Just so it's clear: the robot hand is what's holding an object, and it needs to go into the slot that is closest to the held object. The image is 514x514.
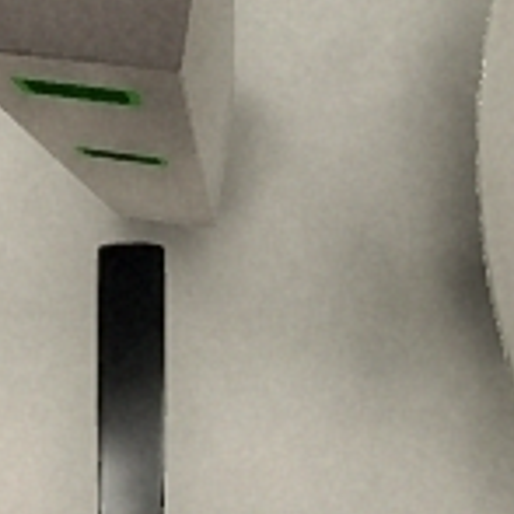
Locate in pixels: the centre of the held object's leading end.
(131, 243)

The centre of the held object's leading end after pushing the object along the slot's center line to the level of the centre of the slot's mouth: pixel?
(144, 163)

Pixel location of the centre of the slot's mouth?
(121, 156)

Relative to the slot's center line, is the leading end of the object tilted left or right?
Left

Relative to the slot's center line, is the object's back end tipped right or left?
Right

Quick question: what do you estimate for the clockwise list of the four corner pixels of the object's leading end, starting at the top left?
(96, 242), (161, 241), (166, 243), (99, 245)

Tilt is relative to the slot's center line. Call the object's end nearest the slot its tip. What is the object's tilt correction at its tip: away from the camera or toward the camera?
The tip needs 11° away from the camera.

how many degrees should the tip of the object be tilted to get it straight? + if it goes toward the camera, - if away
-11°

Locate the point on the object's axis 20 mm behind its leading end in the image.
(130, 360)

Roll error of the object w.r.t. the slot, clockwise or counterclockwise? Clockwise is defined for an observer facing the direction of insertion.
Clockwise

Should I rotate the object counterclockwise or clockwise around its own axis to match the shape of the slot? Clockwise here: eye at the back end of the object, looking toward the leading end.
Counterclockwise

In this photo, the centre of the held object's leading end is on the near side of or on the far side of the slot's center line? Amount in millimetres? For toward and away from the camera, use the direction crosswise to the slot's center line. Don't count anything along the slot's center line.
Hard to tell from this view: probably between 2 mm to the near side and 10 mm to the far side. A closer look or another angle would help.

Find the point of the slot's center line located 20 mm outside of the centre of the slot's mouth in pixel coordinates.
(99, 277)

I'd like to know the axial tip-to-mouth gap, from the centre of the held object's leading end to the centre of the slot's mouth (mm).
14
